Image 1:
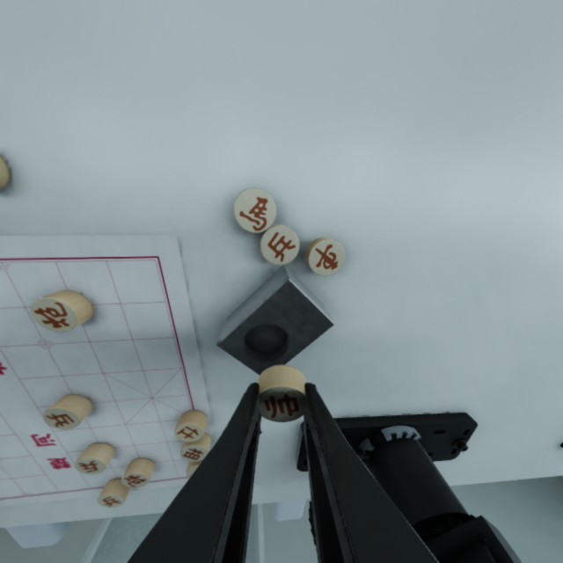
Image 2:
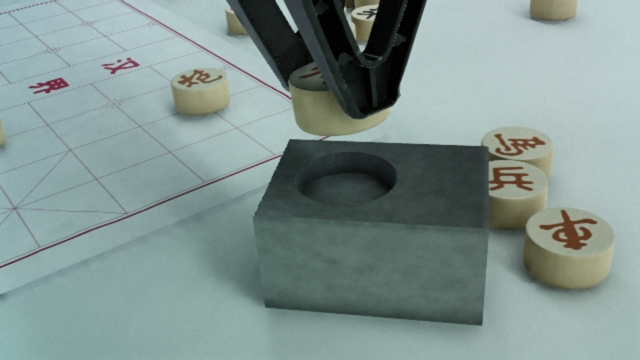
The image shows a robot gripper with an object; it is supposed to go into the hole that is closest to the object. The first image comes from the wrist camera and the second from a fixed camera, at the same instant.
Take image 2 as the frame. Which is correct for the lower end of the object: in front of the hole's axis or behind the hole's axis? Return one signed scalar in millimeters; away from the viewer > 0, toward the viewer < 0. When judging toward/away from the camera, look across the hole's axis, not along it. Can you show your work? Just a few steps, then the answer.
Image 2: leading end at (343, 116), hole at (345, 177)
Image 1: leading end at (281, 381), hole at (266, 343)
Let g be the gap along the axis, d the offset away from image 2's camera, and s the offset to the right in image 2
s ≈ 0.3 mm
In image 2 it looks 15.6 mm out along the axis: 0.85 g + 0.52 d = 15.6
In image 1 it looks 18.9 mm out along the axis: 0.63 g - 0.45 d - 0.64 s = 18.9
Solving: g = 23.9 mm, d = -9.0 mm
Answer: -9.0
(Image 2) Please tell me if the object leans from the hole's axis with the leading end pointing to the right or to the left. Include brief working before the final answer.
Leading end at (343, 116)
10 mm back along its center line: (338, 80)
If it were straight, that would be at (341, 80)
The difference has a component of 3.4 px to the left
At about 4.01 px/mm, that's 3.4 / 4.01 = 0.8 mm
Its rear end leans asin(0.8 / 10) = 5° that way, so its leading end points to the right
Answer: Right
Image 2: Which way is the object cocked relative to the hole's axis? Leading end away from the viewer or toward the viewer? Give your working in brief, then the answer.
If it were straight, the object would be seen about 63° from end-on
It's seen about 66° from end-on
Its rear end leans 66 - 63 = 3° away from the viewer, so its leading end points toward the viewer
Answer: Toward
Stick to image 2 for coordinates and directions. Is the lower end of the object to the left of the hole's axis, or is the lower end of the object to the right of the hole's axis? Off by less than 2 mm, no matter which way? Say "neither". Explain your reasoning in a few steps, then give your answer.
Leading end at (343, 116), hole at (345, 177)
Gap along the axis ≈ 23.9 mm
Pushed straight in, it lands at (347, 194)
Its miss has a component of 1.0 px to the right
Scale that way ≈ 3.58 px/mm
Offset = 1.0 / 3.58 = 0.3 mm
Answer: neither
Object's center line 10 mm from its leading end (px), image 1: (281, 400)
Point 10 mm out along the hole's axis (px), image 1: (266, 355)
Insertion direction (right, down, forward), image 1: [-0.09, -0.34, 0.94]
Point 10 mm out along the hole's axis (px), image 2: (344, 146)
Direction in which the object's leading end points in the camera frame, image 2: [0.15, 0.87, 0.48]
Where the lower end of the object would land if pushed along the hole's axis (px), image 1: (278, 349)
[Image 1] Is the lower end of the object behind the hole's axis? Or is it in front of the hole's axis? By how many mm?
Behind, 5.4 mm
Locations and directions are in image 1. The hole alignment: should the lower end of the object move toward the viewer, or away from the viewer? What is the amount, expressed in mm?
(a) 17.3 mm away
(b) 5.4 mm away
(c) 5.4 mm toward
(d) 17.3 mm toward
c
